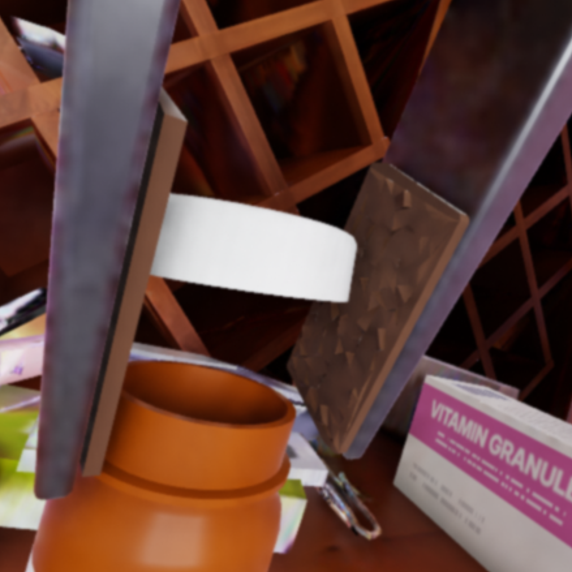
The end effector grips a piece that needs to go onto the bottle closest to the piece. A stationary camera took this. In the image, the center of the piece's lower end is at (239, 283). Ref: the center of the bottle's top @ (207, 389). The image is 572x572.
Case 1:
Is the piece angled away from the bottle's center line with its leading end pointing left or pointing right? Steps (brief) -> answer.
Leading end at (239, 283)
10 mm back along its center line: (248, 224)
If it were straight, that would be at (256, 226)
The difference has a component of 8.0 px left
At about 6.17 px/mm, that's 8.0 / 6.17 = 1.3 mm
Its tail end leans asin(1.3 / 10) = 7° that way, so its leading end points right
Answer: Right
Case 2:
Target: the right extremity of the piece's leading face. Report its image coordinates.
(345, 299)
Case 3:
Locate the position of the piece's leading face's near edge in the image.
(238, 289)
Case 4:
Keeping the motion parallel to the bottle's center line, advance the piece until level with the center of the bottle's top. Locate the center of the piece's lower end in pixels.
(208, 389)
